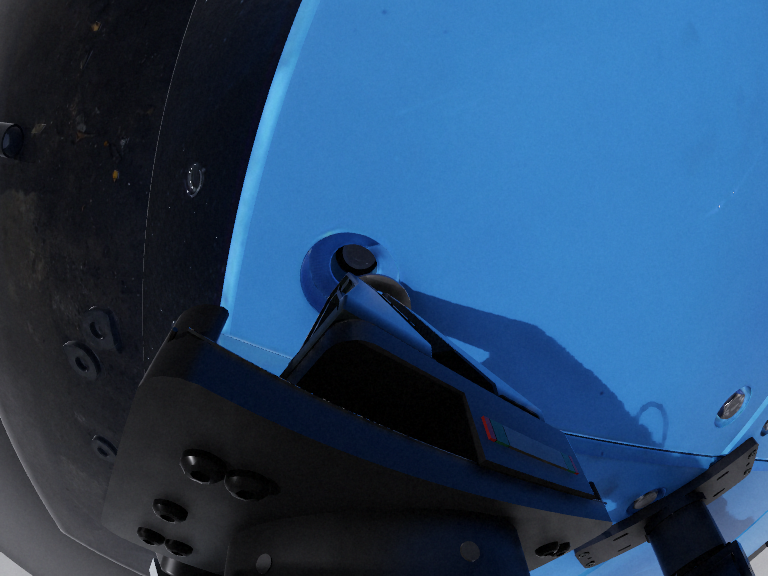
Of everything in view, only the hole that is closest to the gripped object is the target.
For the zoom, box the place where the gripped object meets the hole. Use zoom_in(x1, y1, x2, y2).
zoom_in(240, 160, 510, 430)
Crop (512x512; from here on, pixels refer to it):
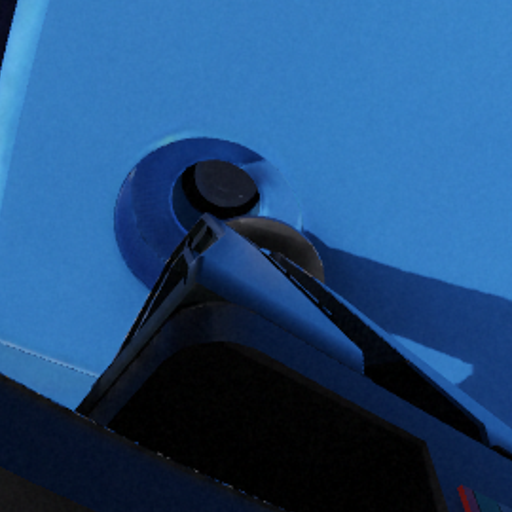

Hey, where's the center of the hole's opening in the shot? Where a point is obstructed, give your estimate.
(206, 229)

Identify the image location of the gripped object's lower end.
(253, 281)

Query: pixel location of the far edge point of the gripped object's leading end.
(238, 340)

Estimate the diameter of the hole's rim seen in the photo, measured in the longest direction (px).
188

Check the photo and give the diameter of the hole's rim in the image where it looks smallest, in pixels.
170

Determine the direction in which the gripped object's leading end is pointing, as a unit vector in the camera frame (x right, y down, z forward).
[-0.01, -0.38, 0.92]

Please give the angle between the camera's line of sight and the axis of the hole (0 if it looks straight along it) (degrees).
25

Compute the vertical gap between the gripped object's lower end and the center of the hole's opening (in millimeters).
3.7

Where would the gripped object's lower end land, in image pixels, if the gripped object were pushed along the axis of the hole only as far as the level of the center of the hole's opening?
(254, 273)

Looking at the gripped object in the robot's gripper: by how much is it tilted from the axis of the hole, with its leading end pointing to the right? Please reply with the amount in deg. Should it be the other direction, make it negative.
-2

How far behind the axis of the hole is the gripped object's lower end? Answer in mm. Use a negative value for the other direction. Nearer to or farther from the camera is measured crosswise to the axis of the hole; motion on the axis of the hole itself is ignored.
7.6

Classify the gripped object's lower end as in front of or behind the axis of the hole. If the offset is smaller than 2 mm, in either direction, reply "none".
behind

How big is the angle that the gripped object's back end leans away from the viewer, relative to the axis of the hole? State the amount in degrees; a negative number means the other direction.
-3

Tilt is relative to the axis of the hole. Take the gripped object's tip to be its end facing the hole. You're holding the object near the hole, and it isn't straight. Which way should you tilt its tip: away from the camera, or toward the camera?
toward

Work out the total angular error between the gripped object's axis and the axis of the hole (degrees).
4

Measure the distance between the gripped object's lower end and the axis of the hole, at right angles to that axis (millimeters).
14.1
